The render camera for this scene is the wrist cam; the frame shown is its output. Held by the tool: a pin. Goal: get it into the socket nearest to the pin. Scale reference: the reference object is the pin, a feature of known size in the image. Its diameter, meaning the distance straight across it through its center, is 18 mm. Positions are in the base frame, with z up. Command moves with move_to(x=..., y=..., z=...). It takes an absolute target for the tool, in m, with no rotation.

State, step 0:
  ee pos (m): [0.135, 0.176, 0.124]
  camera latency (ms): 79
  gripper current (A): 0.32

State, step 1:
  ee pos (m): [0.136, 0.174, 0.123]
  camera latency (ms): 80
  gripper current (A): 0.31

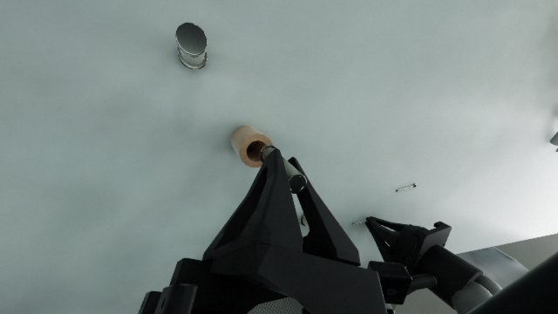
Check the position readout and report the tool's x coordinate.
0.136 m
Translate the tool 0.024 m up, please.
move_to(x=0.136, y=0.174, z=0.147)
